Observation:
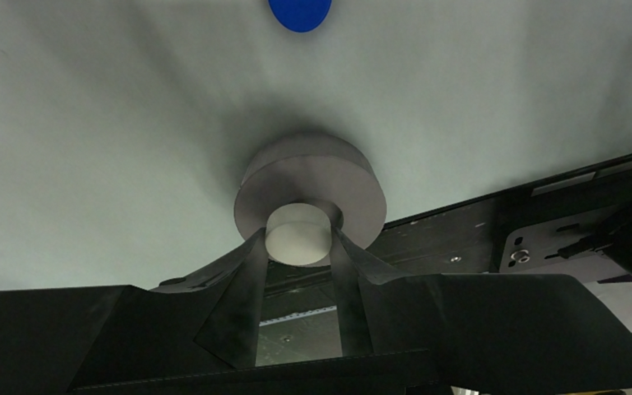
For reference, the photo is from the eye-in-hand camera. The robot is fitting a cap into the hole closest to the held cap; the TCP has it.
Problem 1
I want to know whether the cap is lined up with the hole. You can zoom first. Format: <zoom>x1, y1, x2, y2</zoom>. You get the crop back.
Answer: <zoom>230, 140, 390, 300</zoom>
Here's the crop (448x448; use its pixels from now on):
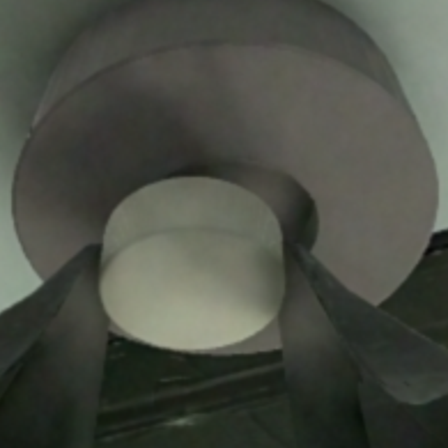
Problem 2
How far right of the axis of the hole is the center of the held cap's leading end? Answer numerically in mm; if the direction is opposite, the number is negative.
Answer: -8.4
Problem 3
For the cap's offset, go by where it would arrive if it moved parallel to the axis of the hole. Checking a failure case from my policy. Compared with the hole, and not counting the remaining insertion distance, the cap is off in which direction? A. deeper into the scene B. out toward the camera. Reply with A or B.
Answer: B
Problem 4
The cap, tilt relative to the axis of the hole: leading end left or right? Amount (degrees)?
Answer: 0°
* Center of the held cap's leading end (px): [193, 244]
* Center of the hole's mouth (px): [227, 230]
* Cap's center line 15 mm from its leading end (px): [192, 292]
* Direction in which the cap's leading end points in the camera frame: [-0.04, -0.61, 0.79]
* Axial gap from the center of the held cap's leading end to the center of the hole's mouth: 7.1 mm
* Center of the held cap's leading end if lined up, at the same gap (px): [228, 251]
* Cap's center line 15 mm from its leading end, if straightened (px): [192, 292]
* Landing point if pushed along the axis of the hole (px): [194, 224]
